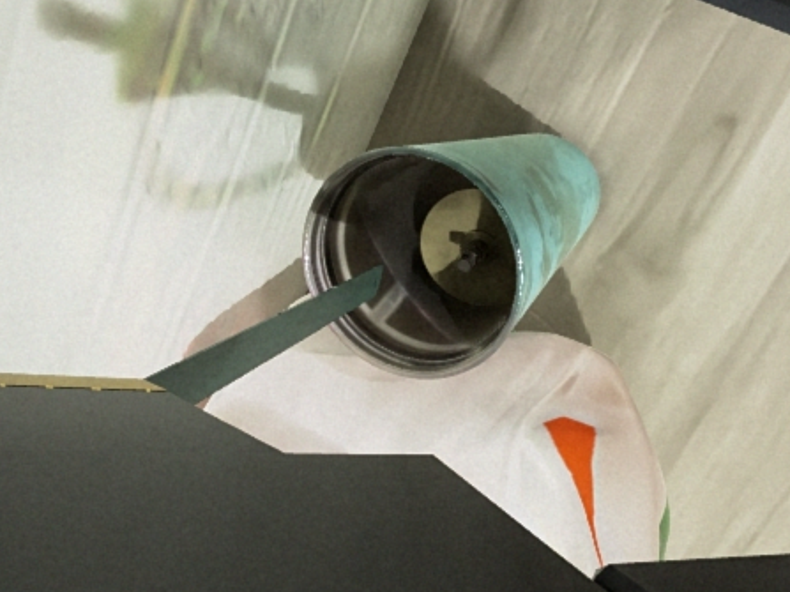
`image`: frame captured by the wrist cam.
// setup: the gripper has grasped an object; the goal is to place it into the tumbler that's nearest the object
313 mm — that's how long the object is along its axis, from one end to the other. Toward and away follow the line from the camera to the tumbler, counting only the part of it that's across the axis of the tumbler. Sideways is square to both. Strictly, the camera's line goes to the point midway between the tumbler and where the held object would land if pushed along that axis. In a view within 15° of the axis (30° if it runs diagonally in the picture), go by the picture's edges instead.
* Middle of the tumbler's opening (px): (404, 264)
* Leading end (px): (380, 277)
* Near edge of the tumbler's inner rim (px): (497, 211)
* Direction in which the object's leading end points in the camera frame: [0.39, 0.00, 0.92]
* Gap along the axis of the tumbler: 5 mm
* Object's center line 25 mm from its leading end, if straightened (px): (351, 293)
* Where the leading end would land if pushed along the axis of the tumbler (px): (385, 274)

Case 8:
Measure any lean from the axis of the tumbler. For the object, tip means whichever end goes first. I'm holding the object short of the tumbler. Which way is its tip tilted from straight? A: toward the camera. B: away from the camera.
B

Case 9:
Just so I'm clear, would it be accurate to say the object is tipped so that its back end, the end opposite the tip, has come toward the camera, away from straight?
Yes

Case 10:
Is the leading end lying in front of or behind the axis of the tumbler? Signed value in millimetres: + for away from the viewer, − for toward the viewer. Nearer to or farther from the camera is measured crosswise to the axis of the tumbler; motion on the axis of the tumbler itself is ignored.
9

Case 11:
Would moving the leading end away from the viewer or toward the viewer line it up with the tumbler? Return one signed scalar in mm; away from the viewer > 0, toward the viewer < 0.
-9
